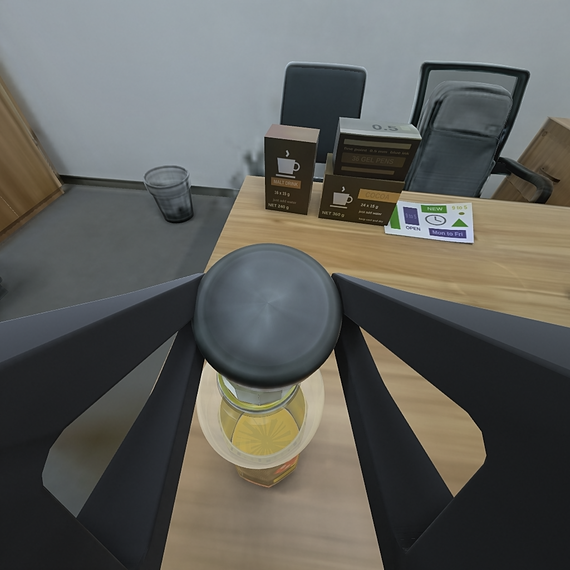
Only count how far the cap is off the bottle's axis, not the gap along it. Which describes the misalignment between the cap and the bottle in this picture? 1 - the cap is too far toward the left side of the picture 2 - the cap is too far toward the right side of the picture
2
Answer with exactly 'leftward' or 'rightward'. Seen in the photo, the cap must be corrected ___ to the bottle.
leftward
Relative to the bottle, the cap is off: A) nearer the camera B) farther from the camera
A
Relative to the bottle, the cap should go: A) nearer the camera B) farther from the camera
B
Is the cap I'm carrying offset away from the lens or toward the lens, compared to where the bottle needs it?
It's offset toward the lens.
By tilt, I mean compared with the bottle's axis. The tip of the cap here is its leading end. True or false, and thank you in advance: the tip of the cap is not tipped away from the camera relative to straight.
False
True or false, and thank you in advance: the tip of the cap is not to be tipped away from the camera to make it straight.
True
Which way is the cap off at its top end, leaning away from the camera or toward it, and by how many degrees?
Toward the camera, 16°
